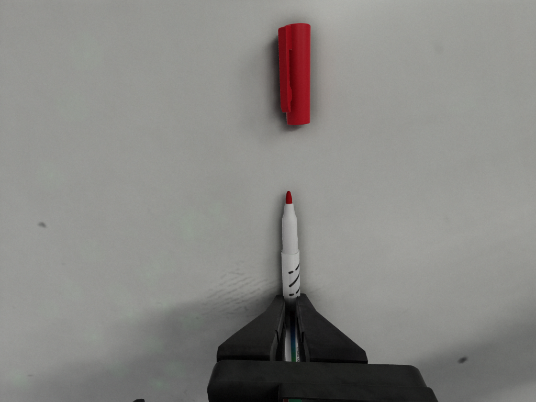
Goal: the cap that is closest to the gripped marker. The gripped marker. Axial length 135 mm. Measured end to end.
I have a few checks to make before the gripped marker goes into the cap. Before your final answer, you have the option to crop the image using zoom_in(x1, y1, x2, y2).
zoom_in(210, 100, 400, 290)
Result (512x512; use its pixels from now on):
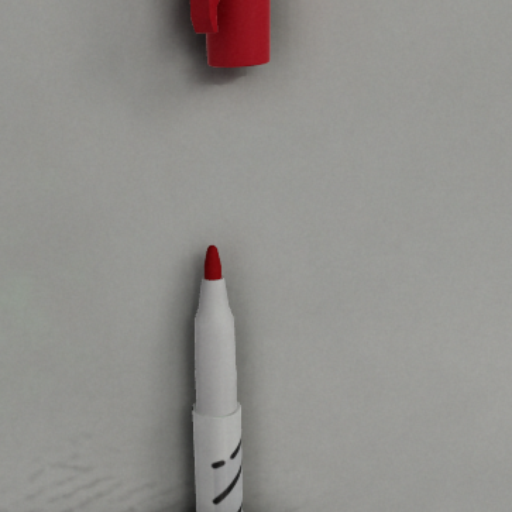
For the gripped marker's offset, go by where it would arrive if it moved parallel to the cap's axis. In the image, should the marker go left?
No
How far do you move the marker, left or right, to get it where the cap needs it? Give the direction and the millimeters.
6.0 mm right
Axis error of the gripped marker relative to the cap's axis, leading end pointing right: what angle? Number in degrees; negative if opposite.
1
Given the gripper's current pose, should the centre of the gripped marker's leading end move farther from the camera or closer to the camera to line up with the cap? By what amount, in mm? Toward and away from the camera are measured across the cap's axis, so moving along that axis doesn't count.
Hard to tell from this view: somewhere between 6.0 mm closer and 4.0 mm farther. A closer look or another angle would help.
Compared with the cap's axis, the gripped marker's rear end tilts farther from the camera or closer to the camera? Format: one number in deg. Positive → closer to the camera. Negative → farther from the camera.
2
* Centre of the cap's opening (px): (238, 63)
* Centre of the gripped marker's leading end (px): (212, 245)
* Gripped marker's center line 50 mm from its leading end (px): (218, 467)
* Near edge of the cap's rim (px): (239, 66)
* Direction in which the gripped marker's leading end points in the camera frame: [-0.05, -0.95, -0.32]
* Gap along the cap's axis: 34.2 mm
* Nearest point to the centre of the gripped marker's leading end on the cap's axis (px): (243, 248)
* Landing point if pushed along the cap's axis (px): (204, 64)
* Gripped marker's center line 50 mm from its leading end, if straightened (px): (221, 462)
